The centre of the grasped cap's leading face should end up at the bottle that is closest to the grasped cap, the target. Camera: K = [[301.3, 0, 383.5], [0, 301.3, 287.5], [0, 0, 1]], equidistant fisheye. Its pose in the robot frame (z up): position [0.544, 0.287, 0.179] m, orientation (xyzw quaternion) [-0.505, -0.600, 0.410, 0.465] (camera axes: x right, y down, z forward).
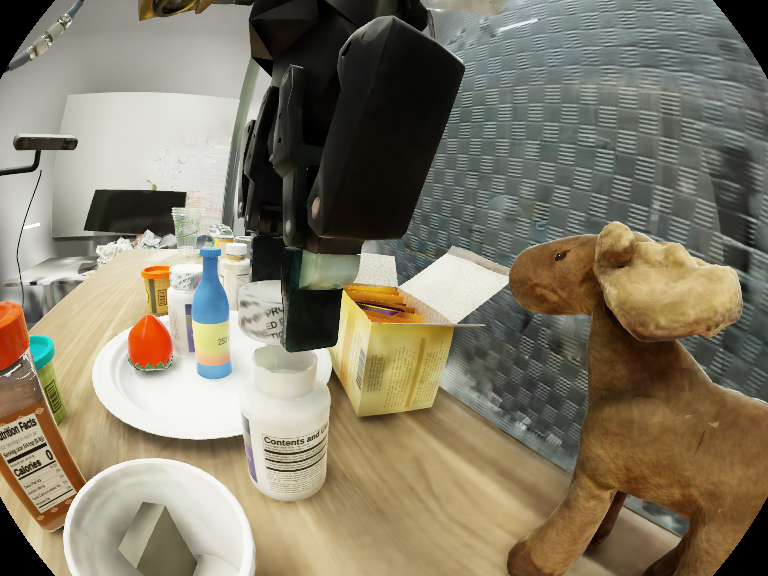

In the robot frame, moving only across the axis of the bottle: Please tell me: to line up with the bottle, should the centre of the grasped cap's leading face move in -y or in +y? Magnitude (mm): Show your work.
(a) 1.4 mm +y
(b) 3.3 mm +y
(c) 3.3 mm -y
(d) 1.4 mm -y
Move right ≈ 1.9 mm, along [-0.35, 0.94, 0.00]
Move away from the camera ≈ 1.1 mm, along [-0.94, -0.35, 0.00]
y: 1.9 × 0.94 + 1.1 × -0.35 = 1.4 mm
So: a

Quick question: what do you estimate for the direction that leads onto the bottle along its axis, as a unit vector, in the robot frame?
[0.00, 0.00, -1.00]

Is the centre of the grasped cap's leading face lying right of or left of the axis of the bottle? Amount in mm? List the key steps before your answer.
Bottom at (281, 327), bottle at (284, 356)
Gap along the axis ≈ 14.8 mm
Pushed straight on, it lands at (280, 357)
Its miss has a component of 4.1 px left
Scale that way ≈ 2.15 px/mm
Offset = 4.1 / 2.15 = 1.9 mm
So: 1.9 mm left

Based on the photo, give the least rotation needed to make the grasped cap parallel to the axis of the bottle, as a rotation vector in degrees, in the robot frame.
[0, 1, 0]

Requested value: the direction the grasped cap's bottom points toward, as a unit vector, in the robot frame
[0.01, 0.00, -1.00]
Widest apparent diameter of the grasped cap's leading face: 86 px
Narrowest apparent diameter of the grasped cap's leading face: 34 px
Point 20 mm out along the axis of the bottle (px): (285, 316)
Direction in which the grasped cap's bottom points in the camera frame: [-0.14, 0.97, 0.22]
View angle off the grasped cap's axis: 68 deg
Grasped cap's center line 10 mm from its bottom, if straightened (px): (282, 306)
